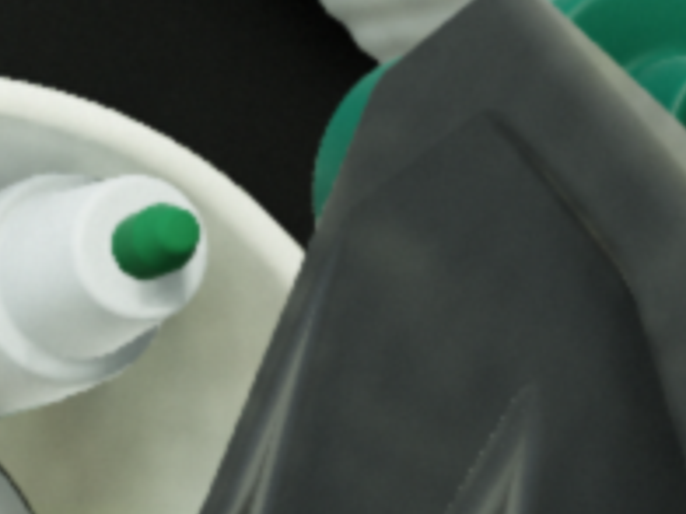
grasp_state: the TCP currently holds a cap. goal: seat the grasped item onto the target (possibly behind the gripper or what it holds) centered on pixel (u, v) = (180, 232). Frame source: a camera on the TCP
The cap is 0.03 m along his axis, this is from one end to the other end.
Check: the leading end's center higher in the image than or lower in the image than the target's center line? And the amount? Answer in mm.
lower, 0.7 mm
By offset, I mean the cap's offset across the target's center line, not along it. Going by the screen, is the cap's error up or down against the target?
The error is down on the screen.
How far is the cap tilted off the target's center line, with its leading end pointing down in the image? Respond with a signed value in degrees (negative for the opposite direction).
1
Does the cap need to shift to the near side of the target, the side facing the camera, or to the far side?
far
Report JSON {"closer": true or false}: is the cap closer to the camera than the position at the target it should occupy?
{"closer": true}
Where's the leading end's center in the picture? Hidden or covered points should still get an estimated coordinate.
(445, 198)
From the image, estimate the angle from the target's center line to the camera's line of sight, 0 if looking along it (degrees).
22 degrees
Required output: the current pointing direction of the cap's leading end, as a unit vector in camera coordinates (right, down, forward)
[-0.46, 0.18, 0.87]
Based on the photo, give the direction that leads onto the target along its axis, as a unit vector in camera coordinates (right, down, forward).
[-0.47, 0.16, 0.87]
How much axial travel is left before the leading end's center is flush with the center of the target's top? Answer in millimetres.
43.4 mm
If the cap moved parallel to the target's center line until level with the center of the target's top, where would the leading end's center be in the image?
(160, 246)
